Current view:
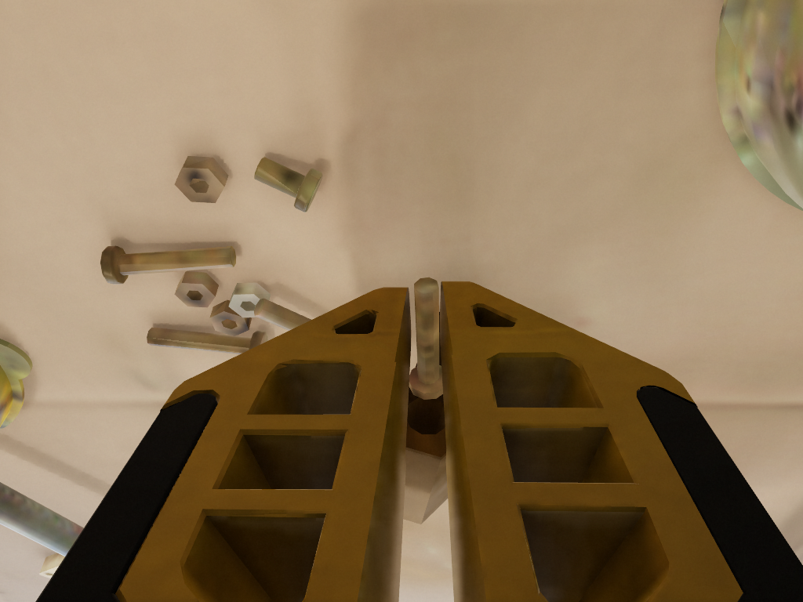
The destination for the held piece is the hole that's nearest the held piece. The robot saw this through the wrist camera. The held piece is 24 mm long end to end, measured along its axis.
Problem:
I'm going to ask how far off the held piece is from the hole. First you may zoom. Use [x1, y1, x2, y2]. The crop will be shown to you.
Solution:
[340, 240, 560, 460]
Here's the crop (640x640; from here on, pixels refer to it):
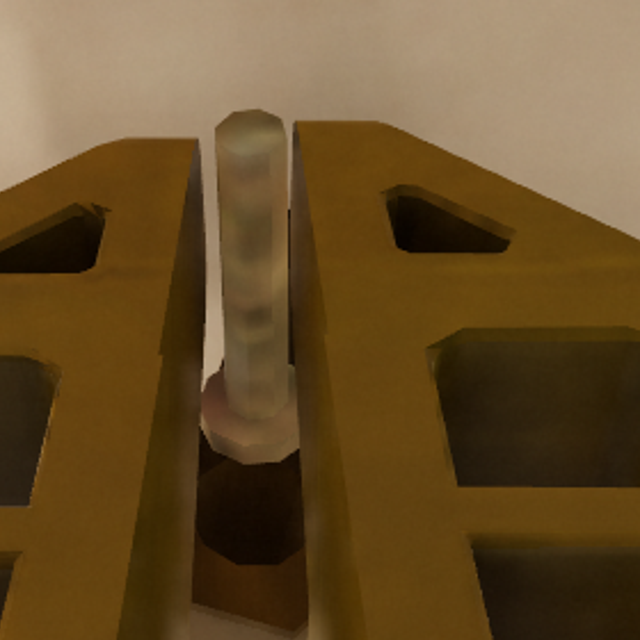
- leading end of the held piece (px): (257, 421)
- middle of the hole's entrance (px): (253, 509)
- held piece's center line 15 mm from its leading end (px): (254, 243)
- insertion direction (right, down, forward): [-0.10, 0.66, 0.75]
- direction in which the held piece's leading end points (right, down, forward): [0.04, 0.74, 0.67]
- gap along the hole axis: 2.8 mm
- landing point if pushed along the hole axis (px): (251, 446)
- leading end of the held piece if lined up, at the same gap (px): (259, 485)
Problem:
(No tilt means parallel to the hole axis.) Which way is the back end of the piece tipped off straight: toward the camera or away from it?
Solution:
The back end is tipped away from the camera.
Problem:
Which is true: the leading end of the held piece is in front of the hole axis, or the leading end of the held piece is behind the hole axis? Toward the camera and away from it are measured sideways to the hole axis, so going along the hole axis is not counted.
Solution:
behind
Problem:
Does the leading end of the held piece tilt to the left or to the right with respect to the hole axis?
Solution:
right
